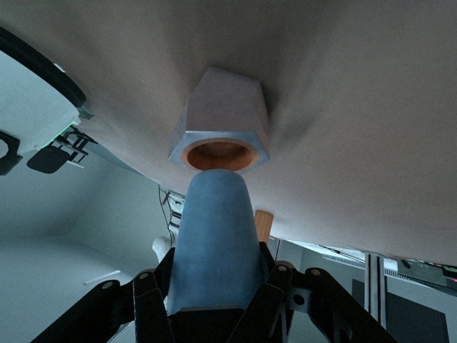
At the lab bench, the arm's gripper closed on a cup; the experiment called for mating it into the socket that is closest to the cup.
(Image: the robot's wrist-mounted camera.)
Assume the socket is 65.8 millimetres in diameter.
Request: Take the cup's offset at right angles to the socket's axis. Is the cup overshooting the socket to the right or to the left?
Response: left
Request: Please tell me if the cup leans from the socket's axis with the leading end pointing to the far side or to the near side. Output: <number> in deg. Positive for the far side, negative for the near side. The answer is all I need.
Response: 0
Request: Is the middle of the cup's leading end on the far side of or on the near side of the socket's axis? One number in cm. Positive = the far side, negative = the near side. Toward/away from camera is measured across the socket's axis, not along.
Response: +1.74
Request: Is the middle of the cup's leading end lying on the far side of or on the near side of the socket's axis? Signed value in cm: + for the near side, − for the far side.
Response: -1.74
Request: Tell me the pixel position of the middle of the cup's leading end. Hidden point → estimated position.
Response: (217, 177)
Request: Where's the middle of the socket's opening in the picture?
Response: (220, 160)
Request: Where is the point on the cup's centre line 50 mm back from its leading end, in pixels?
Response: (218, 225)
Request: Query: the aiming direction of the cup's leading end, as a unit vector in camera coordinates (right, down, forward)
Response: [-0.03, -0.92, 0.39]
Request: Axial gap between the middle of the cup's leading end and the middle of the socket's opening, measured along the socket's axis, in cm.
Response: 1.15 cm
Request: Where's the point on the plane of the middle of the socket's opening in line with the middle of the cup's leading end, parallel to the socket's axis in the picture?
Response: (217, 167)
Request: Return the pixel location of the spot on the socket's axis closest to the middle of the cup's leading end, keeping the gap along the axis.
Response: (220, 170)
